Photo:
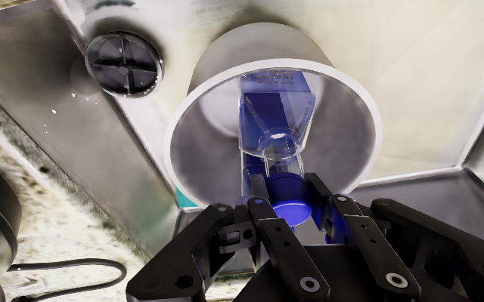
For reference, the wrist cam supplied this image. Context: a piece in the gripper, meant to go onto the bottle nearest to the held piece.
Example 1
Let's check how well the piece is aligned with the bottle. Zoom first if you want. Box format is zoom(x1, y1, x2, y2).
zoom(210, 130, 310, 230)
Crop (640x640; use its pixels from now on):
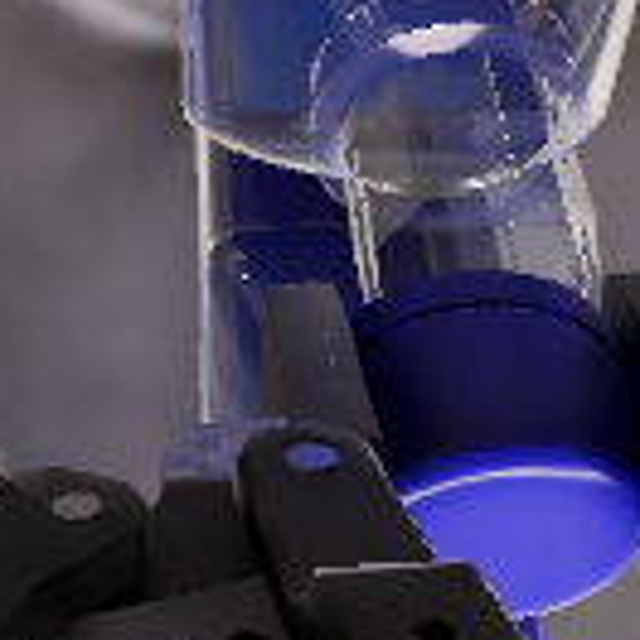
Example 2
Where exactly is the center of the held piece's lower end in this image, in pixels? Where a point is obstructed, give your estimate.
[465, 369]
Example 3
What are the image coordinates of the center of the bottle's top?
[478, 267]
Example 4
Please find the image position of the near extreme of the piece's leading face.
[444, 274]
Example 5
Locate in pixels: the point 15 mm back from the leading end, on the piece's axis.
[488, 486]
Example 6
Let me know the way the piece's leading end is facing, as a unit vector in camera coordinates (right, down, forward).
[-0.04, -0.67, 0.74]
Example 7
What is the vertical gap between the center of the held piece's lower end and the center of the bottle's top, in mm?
3.5
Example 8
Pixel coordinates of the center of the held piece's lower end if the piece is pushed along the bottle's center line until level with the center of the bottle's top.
[460, 344]
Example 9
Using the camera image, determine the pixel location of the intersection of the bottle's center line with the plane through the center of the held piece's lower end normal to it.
[484, 292]
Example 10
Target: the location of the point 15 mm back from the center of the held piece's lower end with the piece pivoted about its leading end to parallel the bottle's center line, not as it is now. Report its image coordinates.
[487, 484]
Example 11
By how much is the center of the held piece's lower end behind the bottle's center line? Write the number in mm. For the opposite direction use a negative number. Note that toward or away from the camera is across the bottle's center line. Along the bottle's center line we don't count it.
11.6
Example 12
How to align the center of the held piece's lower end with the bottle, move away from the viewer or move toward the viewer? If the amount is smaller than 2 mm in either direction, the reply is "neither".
Toward
